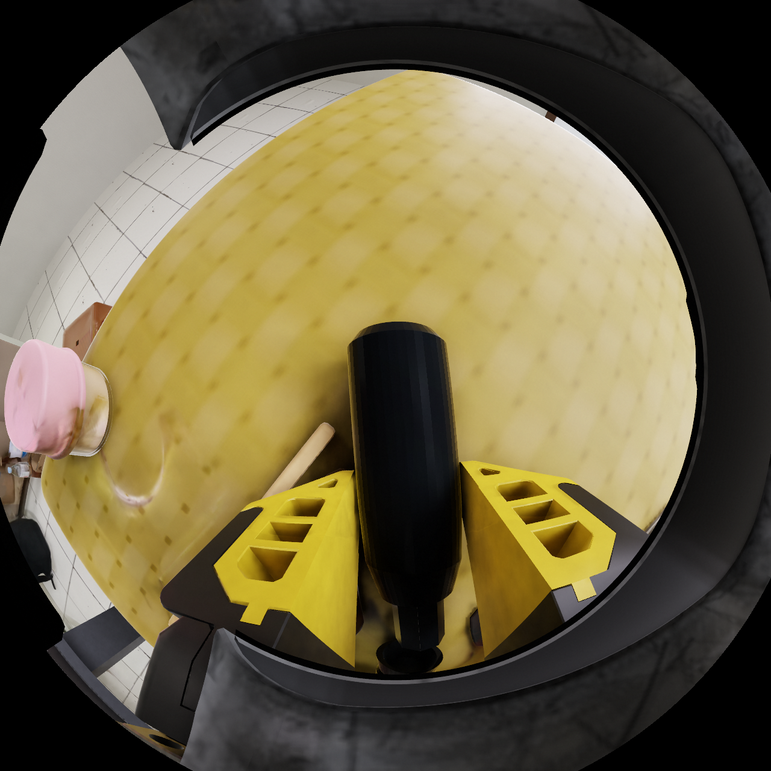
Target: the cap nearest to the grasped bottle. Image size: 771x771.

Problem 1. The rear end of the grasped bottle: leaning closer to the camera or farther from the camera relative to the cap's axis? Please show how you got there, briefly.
If it were straight, the grasped bottle would be seen about 53° from end-on
It's seen about 51° from end-on
Its rear end leans 53 - 51 = 2° closer to the camera, so its leading end points farther from the camera
=> closer

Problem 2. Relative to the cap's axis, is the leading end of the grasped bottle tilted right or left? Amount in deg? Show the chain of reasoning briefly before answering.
Leading end at (420, 636)
50 mm back along its center line: (413, 524)
If it were straight, that would be at (440, 523)
The difference has a component of 26.6 px left
At about 2.91 px/mm, that's 26.6 / 2.91 = 9.1 mm
Its rear end leans asin(9.1 / 50) = 10° that way, so its leading end points right
=> right, 10 deg

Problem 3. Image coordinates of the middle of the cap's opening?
(409, 655)

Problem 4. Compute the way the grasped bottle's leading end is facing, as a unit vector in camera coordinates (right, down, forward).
[0.08, 0.98, -0.16]

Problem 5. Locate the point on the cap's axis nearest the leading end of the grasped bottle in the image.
(413, 639)

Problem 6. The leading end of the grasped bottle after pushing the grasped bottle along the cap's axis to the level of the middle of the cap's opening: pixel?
(416, 652)
